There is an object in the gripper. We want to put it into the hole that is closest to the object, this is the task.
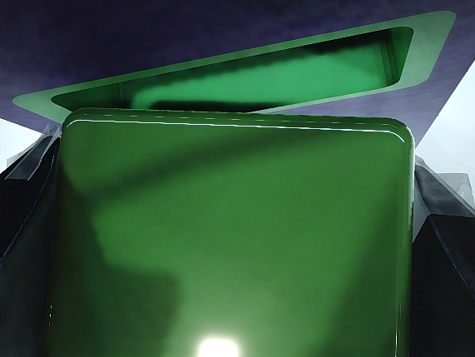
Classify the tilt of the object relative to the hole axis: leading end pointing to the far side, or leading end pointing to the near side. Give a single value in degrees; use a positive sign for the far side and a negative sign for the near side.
-4

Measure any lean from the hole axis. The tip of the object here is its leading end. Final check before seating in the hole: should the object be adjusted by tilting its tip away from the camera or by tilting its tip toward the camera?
It should be adjusted by tilting its tip 4° away from the camera.

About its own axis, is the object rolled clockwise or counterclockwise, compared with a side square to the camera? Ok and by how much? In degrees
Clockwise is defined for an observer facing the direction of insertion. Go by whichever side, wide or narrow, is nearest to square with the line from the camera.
9° counterclockwise

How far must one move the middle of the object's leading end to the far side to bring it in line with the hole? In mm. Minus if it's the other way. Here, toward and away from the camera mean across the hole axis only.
-0.5

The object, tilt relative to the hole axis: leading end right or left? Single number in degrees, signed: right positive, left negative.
11

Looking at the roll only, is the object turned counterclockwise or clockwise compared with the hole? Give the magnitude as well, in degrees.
4° clockwise

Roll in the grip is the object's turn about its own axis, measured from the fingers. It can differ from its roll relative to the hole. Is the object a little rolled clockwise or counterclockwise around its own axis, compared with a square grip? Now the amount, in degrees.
13° counterclockwise
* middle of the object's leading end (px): [240, 124]
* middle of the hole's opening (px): [237, 91]
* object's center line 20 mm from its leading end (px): [231, 269]
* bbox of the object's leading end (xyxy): [61, 103, 414, 142]
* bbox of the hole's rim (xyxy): [42, 22, 416, 135]
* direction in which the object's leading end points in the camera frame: [0.07, -0.99, 0.11]
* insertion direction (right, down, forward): [-0.12, -0.97, 0.19]
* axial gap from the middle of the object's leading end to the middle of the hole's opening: 4.8 mm
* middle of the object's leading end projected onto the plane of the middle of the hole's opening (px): [236, 92]
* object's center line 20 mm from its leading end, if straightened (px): [259, 269]
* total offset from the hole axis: 0.5 mm
